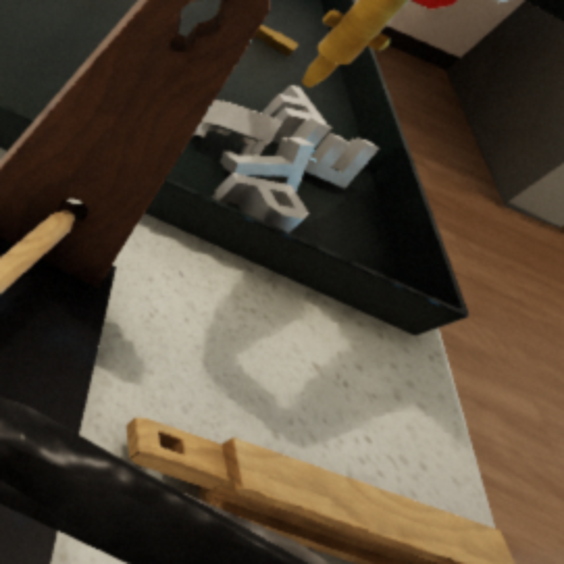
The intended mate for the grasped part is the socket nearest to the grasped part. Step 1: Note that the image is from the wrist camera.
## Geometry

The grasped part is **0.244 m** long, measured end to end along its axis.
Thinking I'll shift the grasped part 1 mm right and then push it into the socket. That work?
No. Swing the grasped part's tail end 16 deg right and 7 deg away from the camera, pivoting on its leading end. Then make that move, and push it straight in.
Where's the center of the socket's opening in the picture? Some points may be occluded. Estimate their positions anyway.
[71, 210]
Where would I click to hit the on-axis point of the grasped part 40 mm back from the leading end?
[10, 266]
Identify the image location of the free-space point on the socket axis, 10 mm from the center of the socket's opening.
[66, 227]
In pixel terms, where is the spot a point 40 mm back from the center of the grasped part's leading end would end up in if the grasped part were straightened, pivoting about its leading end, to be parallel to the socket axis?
[43, 292]
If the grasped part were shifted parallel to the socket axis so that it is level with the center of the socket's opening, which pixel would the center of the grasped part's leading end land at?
[69, 210]
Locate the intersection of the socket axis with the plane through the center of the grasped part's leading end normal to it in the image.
[69, 218]
